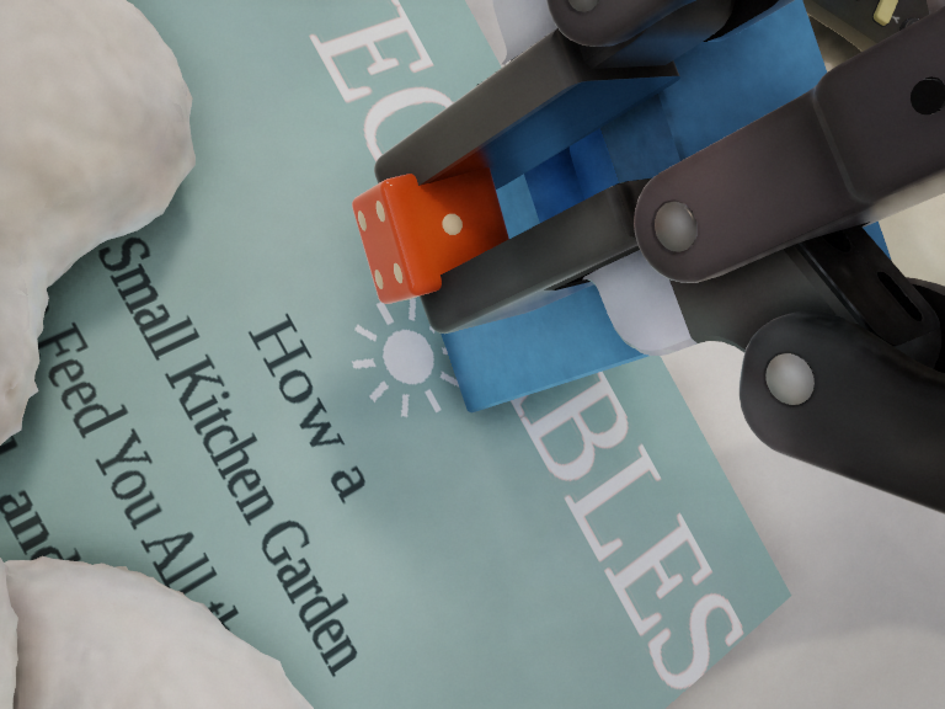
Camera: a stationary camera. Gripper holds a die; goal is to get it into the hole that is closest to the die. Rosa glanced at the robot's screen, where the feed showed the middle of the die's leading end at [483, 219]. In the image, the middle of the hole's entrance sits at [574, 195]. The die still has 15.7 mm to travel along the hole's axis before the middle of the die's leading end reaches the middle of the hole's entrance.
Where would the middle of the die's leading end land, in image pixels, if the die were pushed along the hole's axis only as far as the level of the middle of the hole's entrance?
[575, 198]
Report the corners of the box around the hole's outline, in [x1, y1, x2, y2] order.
[516, 98, 639, 283]
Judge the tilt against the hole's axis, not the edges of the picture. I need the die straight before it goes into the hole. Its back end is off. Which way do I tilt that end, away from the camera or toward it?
Toward the camera.
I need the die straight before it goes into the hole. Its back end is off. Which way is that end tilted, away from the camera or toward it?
Away from the camera.
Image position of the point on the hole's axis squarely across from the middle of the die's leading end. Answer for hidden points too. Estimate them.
[482, 216]
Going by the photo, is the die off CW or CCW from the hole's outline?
It's off 7.0° CW.
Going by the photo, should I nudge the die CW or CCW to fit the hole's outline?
Nudge it 7.0° CCW.
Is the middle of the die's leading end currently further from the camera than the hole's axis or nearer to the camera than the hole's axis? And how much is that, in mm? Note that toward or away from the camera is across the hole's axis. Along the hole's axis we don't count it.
0.0 mm
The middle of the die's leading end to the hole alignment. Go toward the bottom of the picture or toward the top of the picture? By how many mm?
Up, 0.4 mm
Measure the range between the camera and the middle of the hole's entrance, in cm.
16.3 cm
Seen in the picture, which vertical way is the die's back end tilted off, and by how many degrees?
Down, 1.8°
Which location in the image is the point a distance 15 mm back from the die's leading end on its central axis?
[382, 245]
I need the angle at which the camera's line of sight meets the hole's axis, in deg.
54.3°
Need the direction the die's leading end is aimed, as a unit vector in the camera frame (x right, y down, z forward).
[0.89, -0.28, 0.37]
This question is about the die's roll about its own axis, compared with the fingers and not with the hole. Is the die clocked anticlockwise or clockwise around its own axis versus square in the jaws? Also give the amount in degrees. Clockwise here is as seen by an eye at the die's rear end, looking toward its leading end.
Clockwise, 8.7°
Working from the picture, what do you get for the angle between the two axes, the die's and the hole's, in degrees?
7.0°
